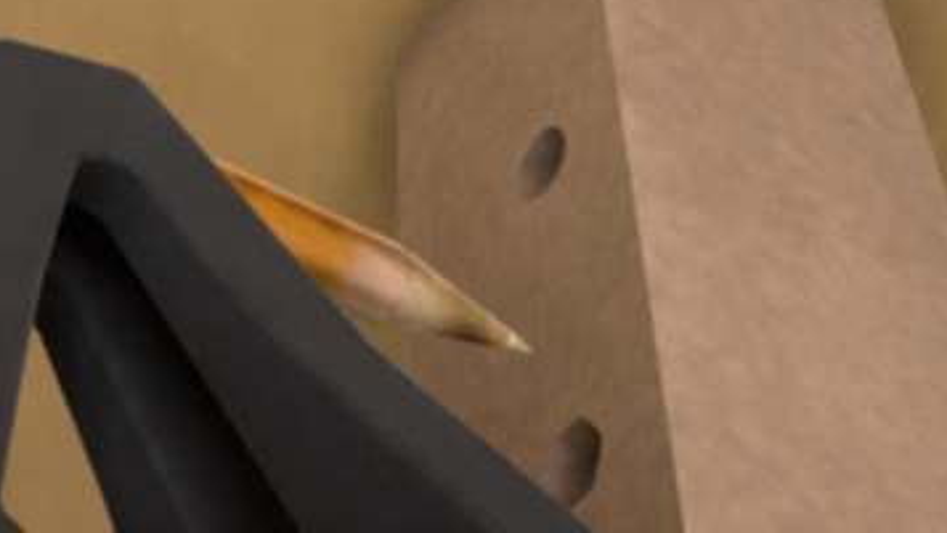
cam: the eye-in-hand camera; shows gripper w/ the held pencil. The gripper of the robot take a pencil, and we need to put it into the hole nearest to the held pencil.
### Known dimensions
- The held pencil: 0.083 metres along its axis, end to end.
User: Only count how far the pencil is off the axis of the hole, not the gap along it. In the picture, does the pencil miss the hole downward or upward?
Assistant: It misses upward in the picture.
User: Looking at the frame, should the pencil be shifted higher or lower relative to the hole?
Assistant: Lower
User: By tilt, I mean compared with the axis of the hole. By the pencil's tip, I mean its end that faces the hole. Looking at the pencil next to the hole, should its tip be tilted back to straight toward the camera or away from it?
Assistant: Its tip should be tilted back away from the camera.
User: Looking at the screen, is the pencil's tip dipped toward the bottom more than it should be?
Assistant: Yes
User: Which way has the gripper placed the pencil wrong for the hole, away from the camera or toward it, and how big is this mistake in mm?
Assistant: Toward the camera, 4.3 mm.
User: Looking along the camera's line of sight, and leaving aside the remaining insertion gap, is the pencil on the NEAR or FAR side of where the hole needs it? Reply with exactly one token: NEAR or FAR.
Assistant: NEAR
